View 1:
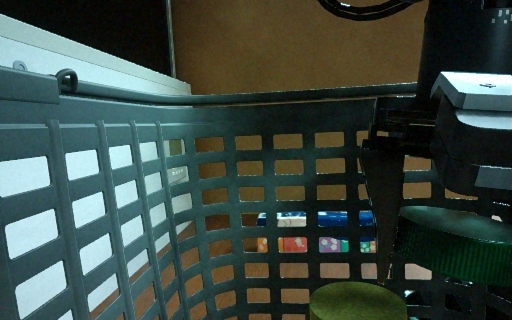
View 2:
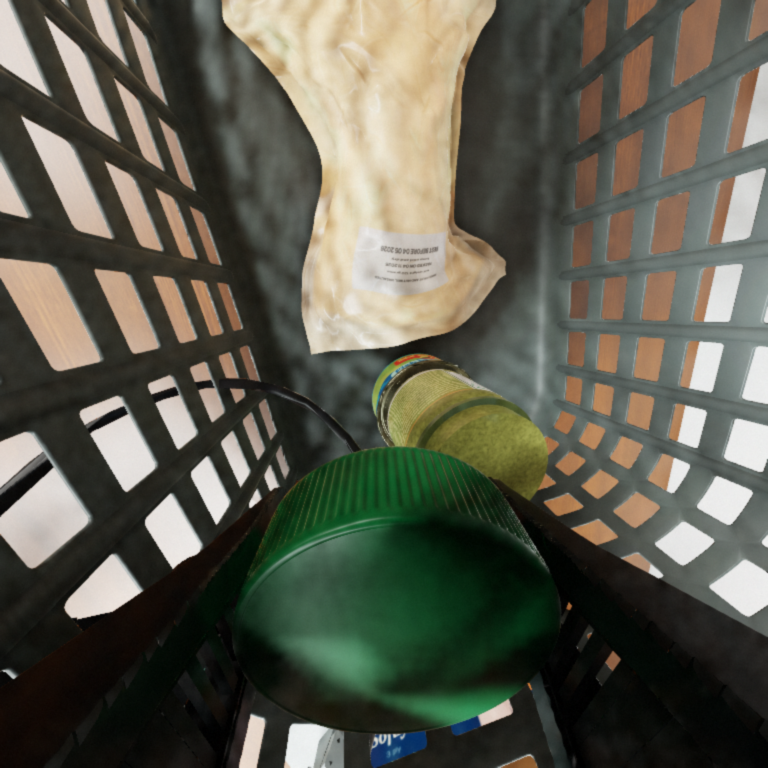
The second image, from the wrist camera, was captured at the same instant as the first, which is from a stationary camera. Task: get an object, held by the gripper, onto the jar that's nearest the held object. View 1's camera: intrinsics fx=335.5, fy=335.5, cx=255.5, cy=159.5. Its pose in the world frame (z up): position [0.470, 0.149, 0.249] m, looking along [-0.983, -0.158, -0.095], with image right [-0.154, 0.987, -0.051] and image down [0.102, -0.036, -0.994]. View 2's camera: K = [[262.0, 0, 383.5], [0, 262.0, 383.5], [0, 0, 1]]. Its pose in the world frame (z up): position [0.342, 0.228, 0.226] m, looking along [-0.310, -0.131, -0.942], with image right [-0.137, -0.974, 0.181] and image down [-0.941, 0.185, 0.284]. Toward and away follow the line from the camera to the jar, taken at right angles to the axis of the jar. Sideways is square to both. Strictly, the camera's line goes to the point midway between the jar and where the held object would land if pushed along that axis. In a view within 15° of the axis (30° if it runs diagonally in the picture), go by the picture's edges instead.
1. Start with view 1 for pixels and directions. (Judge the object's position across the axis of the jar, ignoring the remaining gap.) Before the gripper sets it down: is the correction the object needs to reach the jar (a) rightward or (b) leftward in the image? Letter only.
b
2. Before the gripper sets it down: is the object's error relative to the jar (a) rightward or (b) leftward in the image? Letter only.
a
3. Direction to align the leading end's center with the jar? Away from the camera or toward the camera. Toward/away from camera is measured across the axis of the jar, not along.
away
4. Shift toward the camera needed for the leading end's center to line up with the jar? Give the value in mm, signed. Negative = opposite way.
-2.7
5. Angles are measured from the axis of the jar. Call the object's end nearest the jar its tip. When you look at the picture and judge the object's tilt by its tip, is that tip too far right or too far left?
The tip is too far left.
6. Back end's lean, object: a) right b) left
a
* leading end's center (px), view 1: (453, 256)
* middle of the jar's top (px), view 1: (356, 302)
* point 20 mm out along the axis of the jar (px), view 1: (355, 271)
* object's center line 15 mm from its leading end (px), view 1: (457, 230)
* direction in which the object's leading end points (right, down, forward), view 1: [-0.09, 0.99, 0.12]
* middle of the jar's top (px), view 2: (490, 475)
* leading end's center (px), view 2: (392, 552)
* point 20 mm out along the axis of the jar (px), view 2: (520, 507)
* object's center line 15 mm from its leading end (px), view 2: (397, 617)
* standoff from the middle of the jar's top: 36.5 mm
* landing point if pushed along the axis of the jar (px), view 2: (373, 471)
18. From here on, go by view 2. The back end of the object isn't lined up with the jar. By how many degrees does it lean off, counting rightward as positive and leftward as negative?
-8°
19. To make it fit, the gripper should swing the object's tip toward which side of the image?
Left
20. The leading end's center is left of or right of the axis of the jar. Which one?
left
